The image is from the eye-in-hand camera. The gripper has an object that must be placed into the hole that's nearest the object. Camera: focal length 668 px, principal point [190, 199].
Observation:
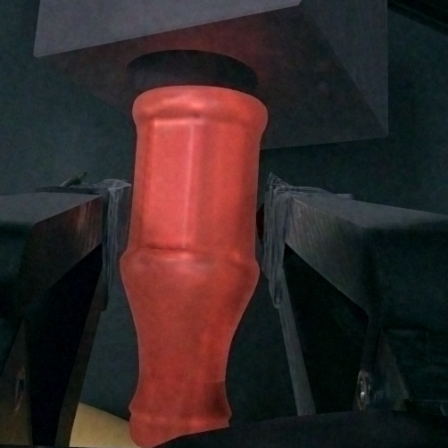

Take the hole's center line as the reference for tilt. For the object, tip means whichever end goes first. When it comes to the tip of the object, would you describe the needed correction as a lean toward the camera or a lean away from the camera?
Away
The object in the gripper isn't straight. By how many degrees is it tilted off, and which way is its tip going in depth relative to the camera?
6°, tip toward the camera
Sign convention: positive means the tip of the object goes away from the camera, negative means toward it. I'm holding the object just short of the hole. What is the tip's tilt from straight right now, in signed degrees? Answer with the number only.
-6
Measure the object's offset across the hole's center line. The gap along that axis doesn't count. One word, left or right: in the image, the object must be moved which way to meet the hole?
left
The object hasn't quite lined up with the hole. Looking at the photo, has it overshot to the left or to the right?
It has overshot to the right.
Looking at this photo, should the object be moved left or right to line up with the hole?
It should be moved left.
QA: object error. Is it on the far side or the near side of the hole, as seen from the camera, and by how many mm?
Near side, 7 mm
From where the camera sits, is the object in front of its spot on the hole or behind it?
in front
